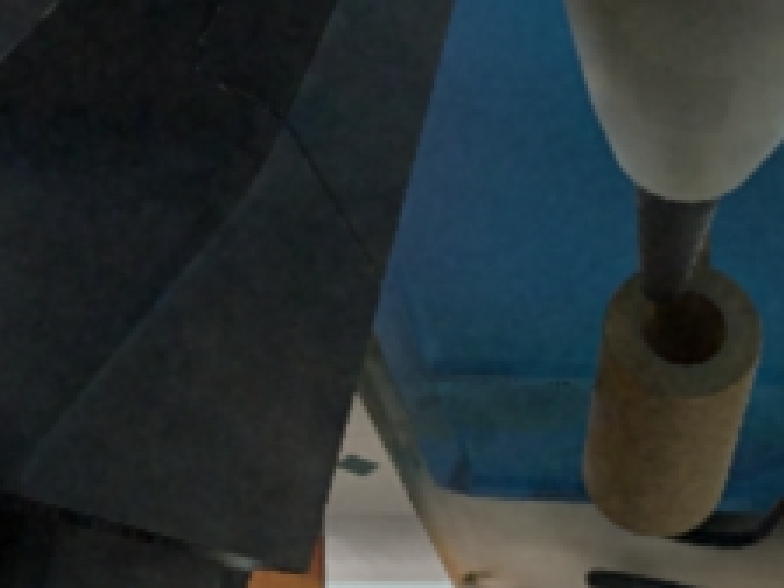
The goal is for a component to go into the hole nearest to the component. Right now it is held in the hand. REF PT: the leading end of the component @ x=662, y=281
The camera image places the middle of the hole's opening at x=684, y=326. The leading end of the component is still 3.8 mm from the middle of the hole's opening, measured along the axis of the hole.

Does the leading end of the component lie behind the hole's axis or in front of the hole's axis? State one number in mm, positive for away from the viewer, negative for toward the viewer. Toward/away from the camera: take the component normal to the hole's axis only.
3.5
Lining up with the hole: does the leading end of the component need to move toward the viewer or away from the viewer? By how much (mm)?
3.5 mm toward
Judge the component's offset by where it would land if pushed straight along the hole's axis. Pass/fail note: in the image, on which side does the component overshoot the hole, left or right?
Left
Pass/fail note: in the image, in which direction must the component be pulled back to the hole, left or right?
Right
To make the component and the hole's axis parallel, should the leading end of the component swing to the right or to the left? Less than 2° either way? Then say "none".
none
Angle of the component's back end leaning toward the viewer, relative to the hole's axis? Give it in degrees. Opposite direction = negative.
11
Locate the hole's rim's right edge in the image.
x=727, y=335
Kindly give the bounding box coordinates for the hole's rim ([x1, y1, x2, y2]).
[640, 289, 727, 365]
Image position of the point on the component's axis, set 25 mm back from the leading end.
x=676, y=196
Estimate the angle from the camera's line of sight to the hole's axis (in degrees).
34
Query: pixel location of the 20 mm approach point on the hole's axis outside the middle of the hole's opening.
x=703, y=235
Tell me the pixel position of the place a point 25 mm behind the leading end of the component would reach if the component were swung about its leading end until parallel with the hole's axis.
x=685, y=162
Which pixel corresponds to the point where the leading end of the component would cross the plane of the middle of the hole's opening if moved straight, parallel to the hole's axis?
x=659, y=298
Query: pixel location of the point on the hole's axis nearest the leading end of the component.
x=687, y=310
